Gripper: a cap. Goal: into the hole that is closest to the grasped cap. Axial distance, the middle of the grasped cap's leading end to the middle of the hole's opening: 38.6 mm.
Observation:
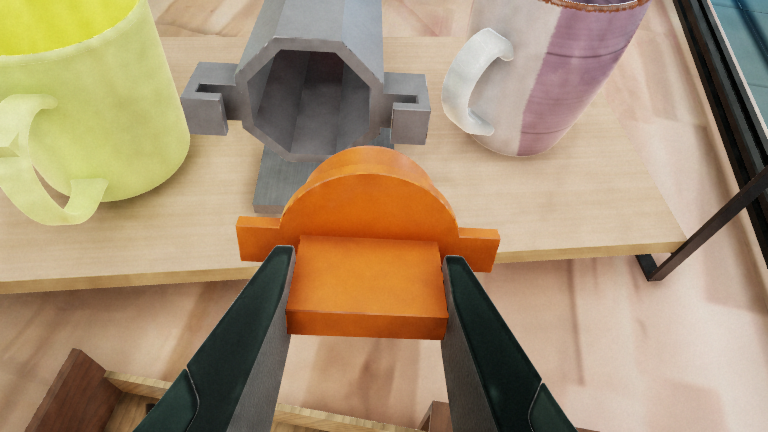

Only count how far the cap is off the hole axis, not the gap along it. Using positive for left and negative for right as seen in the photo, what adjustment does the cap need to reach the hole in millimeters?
+20.6 mm
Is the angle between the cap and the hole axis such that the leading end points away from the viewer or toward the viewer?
Away
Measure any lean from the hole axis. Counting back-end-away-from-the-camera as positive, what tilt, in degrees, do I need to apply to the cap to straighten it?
8 degrees
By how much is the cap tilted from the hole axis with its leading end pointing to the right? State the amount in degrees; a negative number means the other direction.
2
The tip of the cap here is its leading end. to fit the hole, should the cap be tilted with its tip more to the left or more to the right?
left
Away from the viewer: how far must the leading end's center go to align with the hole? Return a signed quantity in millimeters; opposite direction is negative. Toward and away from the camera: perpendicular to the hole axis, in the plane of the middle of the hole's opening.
-3.5
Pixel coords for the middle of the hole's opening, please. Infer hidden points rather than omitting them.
[310, 107]
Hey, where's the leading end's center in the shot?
[370, 199]
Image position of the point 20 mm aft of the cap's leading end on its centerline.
[368, 245]
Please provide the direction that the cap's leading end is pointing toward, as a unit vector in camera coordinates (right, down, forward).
[-0.01, -0.61, 0.79]
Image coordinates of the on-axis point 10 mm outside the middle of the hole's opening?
[308, 124]
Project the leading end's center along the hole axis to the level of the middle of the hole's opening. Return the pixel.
[370, 122]
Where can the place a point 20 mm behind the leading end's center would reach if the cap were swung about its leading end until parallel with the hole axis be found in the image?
[369, 253]
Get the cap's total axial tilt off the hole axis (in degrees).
8°
